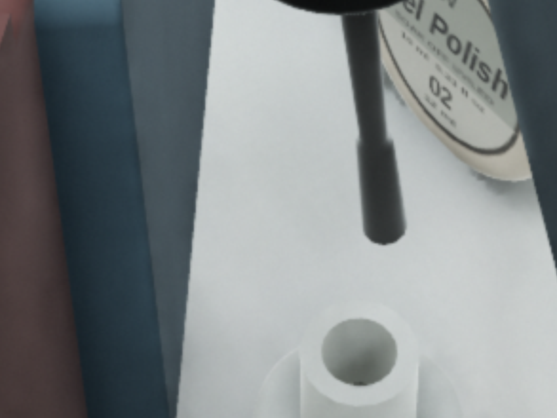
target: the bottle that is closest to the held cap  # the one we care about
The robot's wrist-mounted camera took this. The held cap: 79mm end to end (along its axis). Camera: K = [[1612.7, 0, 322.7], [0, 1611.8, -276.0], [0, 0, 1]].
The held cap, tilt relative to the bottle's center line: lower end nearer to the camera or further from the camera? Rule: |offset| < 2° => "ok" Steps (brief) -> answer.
If it were straight, the held cap would be seen about 38° from end-on
It's seen about 34° from end-on
Its tail end leans 38 - 34 = 4° nearer to the camera, so its lower end points further from the camera
Final answer: Further

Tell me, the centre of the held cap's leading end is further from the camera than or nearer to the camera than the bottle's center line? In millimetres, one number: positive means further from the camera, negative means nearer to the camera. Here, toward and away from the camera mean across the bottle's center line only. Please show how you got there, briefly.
Lower end at (384, 225), bottle at (359, 351)
Gap along the axis ≈ 18.0 mm
Pushed straight in, it lands at (380, 348)
Its miss has a component of 4.1 px further from the camera
Scale that way ≈ 9.46 px/mm
Offset = 4.1 / 9.46 = 0.4 mm
Final answer: 0.4

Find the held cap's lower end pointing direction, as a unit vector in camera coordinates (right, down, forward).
[0.09, 0.77, 0.63]

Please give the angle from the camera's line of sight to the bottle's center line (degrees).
34°

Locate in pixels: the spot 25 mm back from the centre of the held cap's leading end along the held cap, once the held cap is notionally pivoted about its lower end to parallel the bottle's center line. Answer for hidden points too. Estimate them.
(390, 21)

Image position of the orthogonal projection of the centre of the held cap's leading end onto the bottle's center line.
(361, 228)
